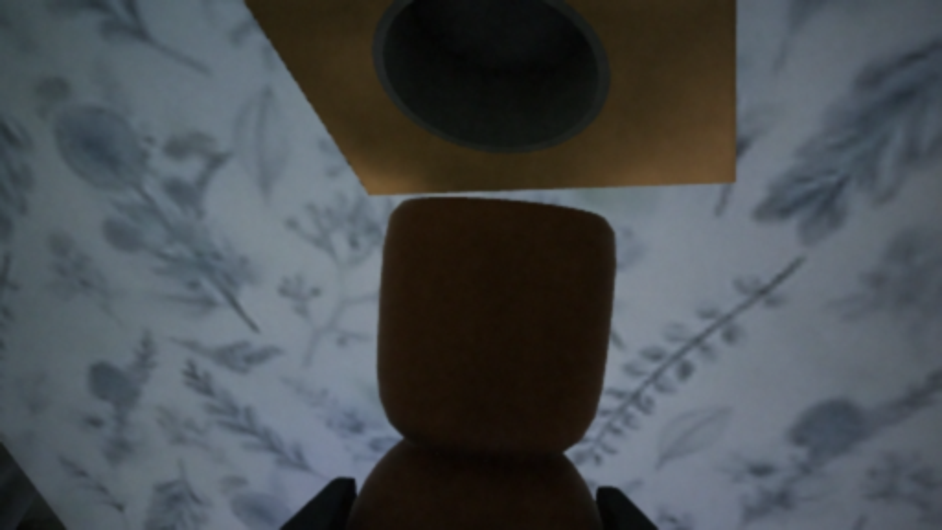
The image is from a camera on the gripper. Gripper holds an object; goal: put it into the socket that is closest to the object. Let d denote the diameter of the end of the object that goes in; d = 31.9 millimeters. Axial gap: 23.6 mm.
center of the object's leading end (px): (502, 212)
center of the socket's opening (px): (489, 75)
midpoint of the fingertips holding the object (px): (475, 514)
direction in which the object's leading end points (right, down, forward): [0.08, -1.00, 0.04]
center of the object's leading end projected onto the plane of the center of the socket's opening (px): (526, 88)
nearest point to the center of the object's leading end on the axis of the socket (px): (460, 198)

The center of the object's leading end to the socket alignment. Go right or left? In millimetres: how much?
left, 6.0 mm

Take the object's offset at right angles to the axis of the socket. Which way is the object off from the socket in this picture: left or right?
right

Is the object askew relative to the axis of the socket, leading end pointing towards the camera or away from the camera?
towards

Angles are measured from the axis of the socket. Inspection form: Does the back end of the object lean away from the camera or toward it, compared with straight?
The back end leans 28° away from the camera.
